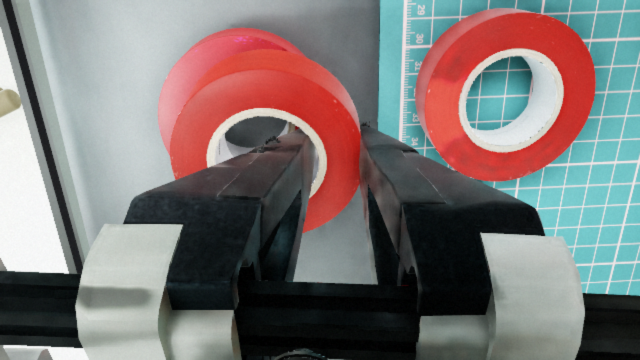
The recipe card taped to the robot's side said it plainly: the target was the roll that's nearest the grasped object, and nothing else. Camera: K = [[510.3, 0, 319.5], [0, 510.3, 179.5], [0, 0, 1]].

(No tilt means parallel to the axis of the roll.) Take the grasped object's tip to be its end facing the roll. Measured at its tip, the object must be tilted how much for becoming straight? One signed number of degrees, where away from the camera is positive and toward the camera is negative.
+8°
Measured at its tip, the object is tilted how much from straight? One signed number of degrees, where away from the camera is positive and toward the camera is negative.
-8°
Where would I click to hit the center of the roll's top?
(243, 123)
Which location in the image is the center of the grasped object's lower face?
(272, 135)
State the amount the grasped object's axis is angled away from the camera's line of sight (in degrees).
28°
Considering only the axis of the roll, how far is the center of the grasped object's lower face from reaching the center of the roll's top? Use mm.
8.3 mm
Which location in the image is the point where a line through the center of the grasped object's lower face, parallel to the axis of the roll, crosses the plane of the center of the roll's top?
(273, 127)
